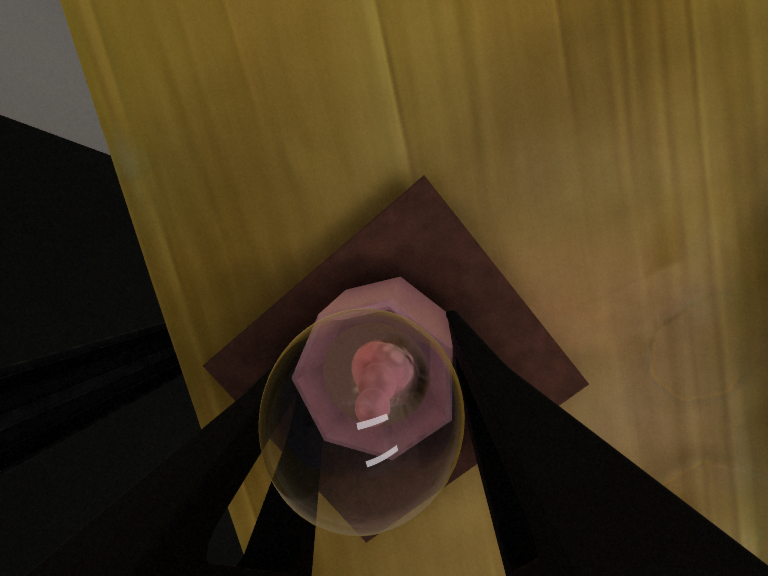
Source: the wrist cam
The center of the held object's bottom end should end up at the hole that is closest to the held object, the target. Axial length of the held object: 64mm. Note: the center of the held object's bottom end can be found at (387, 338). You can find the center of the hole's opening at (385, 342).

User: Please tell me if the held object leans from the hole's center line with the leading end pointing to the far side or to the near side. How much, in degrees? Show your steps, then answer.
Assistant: If it were straight, the held object would be seen about 18° from end-on
It's seen about 18° from end-on
Its rear end leans 18 - 18 = 0°
Answer: 0°
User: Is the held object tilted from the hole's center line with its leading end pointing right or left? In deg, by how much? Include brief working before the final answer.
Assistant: Leading end at (387, 338)
50 mm back along its center line: (359, 415)
If it were straight, that would be at (383, 417)
The difference has a component of 24.4 px left
At about 5.11 px/mm, that's 24.4 / 5.11 = 4.8 mm
Its rear end leans asin(4.8 / 50) = 6° that way, so its leading end points right
Answer: 6° right
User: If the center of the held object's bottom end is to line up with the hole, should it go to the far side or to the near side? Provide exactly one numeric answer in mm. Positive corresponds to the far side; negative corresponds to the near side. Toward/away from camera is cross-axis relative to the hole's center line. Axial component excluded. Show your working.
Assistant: Leading end at (387, 338), hole at (385, 342)
Gap along the axis ≈ 2.4 mm
Pushed straight in, it lands at (387, 336)
Its miss has a component of 5.9 px to the near side
Scale that way ≈ 2.45 px/mm
Offset = 5.9 / 2.45 = 2.4 mm
Answer: 2.4
